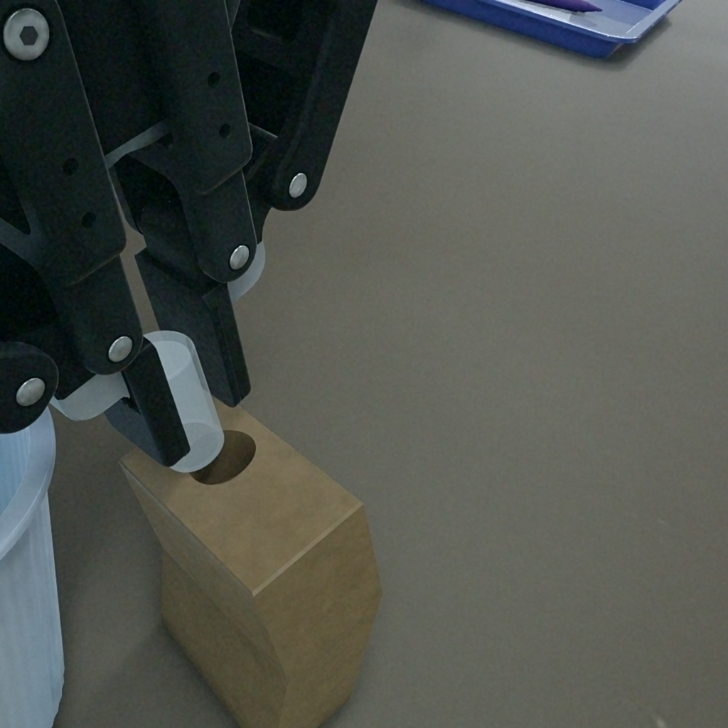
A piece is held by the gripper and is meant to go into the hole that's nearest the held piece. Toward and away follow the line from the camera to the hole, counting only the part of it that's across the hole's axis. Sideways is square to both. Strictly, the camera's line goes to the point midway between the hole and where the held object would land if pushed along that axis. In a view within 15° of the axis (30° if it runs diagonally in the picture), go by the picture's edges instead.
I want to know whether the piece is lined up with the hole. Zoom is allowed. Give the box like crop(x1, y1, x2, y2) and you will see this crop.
crop(90, 270, 330, 510)
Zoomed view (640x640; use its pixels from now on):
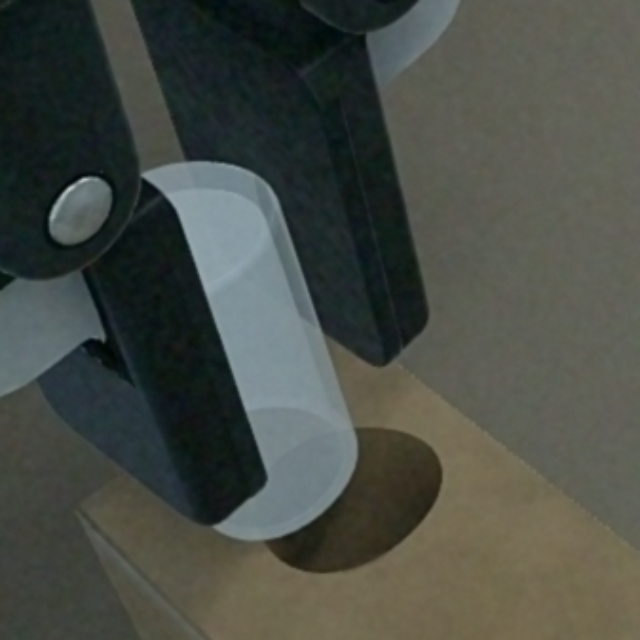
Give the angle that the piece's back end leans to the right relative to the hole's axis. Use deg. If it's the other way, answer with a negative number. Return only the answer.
1.8
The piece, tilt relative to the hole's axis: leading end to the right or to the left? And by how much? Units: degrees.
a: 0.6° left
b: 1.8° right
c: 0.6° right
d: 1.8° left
d
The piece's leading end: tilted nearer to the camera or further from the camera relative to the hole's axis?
further
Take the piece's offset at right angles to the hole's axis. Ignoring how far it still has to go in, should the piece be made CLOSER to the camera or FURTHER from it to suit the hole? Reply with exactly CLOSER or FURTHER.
CLOSER
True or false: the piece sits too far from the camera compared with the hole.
True
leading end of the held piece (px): [270, 465]
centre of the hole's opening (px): [346, 495]
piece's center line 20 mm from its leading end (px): [223, 333]
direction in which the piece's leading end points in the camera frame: [0.03, 0.63, 0.77]
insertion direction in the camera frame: [0.13, 0.73, 0.67]
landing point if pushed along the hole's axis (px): [280, 490]
